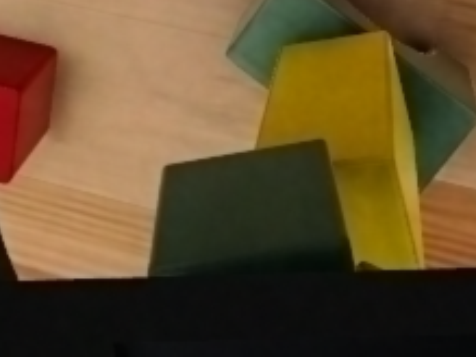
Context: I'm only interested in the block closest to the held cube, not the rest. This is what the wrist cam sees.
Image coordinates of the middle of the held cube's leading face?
(258, 229)
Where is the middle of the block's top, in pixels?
(335, 239)
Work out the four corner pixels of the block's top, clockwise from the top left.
(245, 174), (393, 156), (428, 307), (279, 318)
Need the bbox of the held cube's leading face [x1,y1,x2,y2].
[160, 134, 356, 323]
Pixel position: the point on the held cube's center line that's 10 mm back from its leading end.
(260, 267)
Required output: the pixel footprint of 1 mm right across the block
5.5
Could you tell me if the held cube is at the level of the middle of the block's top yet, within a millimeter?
no
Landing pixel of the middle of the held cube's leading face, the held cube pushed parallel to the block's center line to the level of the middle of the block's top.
(268, 182)
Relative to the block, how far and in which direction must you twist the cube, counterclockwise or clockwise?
Twist it 3° counterclockwise.
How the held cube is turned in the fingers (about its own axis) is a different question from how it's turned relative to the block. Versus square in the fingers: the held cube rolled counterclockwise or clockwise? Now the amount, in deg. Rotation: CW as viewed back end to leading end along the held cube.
8° counterclockwise
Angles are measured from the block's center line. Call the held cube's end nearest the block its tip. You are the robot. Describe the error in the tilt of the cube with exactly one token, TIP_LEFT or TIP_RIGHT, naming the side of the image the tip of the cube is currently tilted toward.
TIP_LEFT
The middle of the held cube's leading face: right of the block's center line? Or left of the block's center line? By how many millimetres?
13.8 mm left
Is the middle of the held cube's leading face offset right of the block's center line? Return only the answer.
no
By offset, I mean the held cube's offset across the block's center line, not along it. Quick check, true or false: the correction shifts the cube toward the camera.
False
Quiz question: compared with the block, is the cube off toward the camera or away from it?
Toward it
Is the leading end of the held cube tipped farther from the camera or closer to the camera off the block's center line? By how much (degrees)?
3° farther
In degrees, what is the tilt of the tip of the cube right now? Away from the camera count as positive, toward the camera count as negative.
+3°
